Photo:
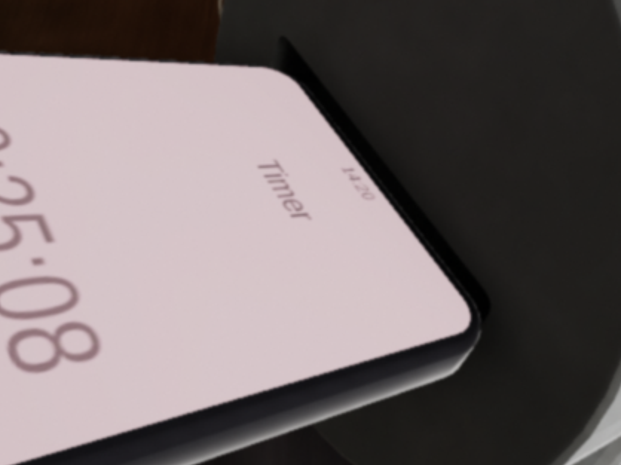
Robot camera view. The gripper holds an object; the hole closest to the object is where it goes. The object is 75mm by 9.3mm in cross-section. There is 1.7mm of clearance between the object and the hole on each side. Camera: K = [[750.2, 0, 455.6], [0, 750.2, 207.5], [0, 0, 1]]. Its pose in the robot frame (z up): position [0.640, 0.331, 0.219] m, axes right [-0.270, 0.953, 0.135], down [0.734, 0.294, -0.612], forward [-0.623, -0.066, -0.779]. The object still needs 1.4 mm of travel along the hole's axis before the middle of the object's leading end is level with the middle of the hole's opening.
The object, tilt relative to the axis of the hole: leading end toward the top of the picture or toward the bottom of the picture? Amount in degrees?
2.2° down
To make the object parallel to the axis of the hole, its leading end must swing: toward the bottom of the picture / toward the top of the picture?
Up
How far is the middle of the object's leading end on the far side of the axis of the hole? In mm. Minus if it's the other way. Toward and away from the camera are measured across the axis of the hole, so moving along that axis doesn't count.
-4.7
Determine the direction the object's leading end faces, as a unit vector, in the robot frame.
[-0.69, 0.60, -0.40]
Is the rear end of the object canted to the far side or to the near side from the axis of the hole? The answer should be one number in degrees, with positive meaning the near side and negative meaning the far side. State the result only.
1.9
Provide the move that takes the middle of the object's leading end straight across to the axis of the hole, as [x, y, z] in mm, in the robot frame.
[-4.4, -5.3, -0.2]
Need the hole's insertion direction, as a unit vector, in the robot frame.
[-0.71, 0.61, -0.36]
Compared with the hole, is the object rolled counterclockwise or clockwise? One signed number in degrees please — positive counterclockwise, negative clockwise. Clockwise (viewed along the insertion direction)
0.7
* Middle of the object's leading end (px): (375, 199)
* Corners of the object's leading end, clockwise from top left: (301, 74), (490, 316), (466, 351), (287, 109)
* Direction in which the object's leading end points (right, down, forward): [0.70, -0.09, 0.71]
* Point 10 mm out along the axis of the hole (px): (319, 179)
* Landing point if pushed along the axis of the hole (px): (381, 198)
